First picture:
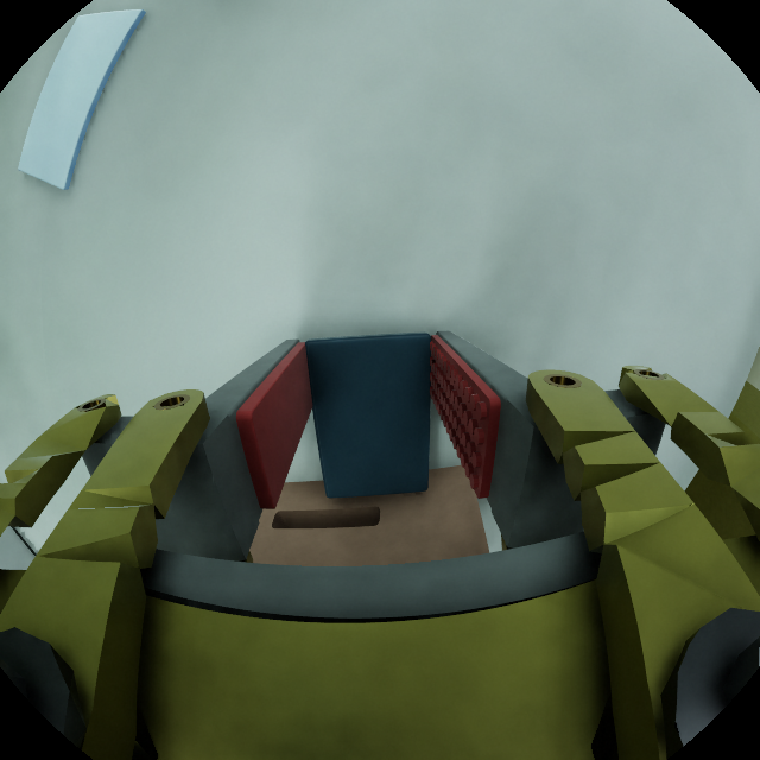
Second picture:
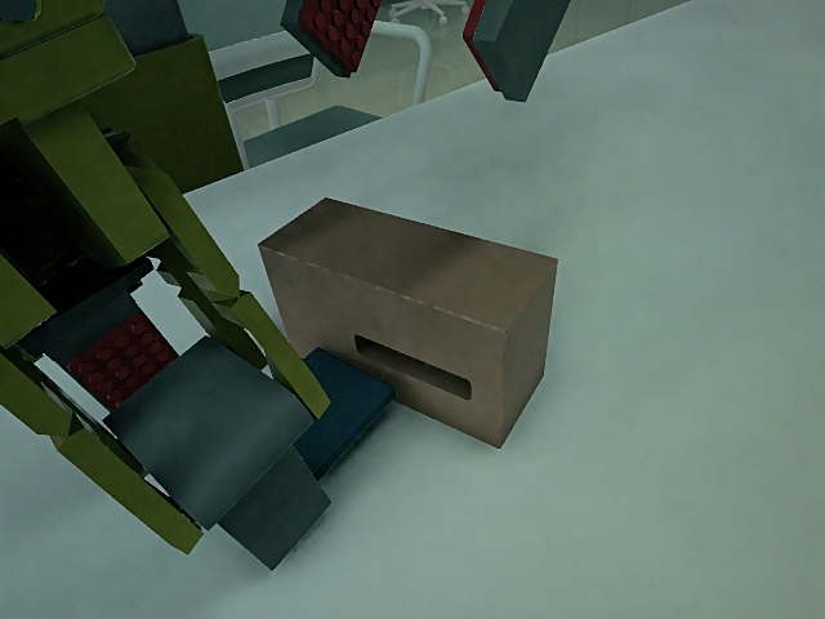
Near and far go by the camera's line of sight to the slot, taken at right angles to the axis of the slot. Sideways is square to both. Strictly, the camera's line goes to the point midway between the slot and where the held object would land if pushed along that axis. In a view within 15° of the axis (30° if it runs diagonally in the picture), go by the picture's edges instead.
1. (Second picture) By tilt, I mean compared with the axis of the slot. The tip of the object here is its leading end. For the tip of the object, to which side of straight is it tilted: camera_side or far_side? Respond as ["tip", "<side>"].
["tip", "camera_side"]
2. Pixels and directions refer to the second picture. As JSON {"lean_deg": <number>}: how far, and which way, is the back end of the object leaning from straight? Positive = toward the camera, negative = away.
{"lean_deg": -10}
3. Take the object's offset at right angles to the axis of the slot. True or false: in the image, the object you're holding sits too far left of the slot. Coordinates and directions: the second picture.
True
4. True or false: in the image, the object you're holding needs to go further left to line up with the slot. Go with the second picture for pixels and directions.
False
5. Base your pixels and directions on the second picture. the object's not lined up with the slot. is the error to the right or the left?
to the left
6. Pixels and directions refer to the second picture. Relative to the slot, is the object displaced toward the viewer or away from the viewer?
Away from the viewer
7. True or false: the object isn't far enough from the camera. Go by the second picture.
False
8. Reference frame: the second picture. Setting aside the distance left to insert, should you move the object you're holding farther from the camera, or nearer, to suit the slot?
Nearer
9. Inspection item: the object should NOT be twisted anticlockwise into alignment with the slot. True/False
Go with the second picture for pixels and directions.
True
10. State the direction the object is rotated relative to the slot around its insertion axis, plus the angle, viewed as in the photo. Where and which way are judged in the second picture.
counterclockwise, 7°
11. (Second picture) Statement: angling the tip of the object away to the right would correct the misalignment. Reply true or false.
false
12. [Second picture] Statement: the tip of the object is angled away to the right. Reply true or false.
true
